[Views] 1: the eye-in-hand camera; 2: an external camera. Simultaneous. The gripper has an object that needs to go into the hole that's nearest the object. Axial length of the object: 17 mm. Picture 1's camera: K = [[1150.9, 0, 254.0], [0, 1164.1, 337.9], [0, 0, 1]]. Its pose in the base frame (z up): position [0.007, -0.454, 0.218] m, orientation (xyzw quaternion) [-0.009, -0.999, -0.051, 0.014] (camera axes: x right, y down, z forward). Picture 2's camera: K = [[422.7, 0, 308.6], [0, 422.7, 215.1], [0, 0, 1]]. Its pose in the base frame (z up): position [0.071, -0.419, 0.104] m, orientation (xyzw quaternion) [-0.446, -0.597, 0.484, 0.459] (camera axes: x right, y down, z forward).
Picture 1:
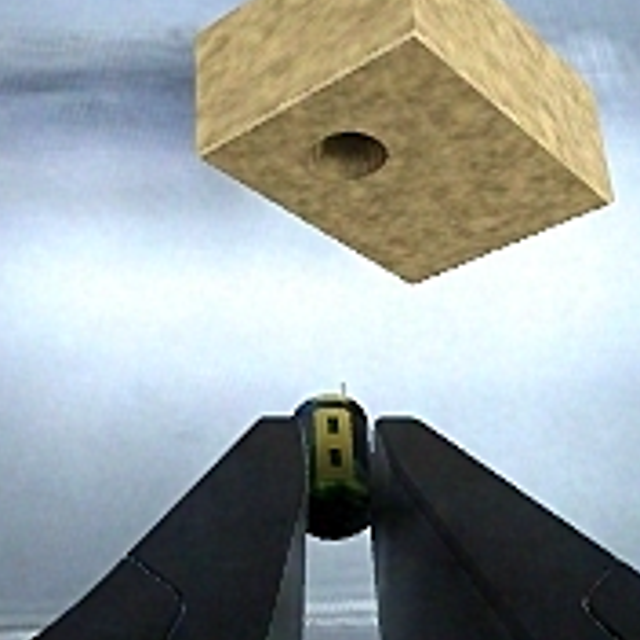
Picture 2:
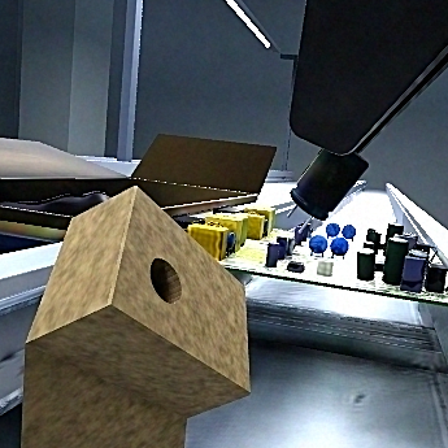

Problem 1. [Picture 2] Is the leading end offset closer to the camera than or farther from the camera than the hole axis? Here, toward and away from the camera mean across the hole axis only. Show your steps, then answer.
Picture 2: leading end at [293, 225], hole at [166, 280]
Picture 1: leading end at [327, 396], hole at [346, 157]
Let g be the gap along the axis, d the offset away from picture 2's camera, and s the offset downward in picture 2
s ≈ 0.4 mm
In picture 2 it looks 24.0 mm out along the axis: 0.85 g + 0.53 d = 24.0
In picture 1 it looks -4.0 mm across the axis (right is positive): 0.99 d - 0.14 s = -4.0
Solving: g = 30.7 mm, d = -4.0 mm
Final answer: Closer
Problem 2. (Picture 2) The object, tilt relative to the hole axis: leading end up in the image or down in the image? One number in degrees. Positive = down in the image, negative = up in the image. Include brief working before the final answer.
Leading end at [293, 225]
10 mm back along its center line: [326, 182]
If it were straight, that would be at [342, 202]
The difference has a component of 24.5 px up in the image
At about 5.56 px/mm, that's 24.5 / 5.56 = 4.4 mm
Its tail end leans asin(4.4 / 10) = 26° that way, so its leading end points down in the image
Final answer: +26
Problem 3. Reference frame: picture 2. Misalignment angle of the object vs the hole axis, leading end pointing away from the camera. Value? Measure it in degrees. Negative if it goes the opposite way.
+3
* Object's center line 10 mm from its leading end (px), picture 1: [331, 460]
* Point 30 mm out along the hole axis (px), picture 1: [363, 387]
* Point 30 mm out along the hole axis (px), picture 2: [293, 222]
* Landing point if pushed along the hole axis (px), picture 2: [156, 287]
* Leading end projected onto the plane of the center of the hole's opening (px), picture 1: [313, 159]
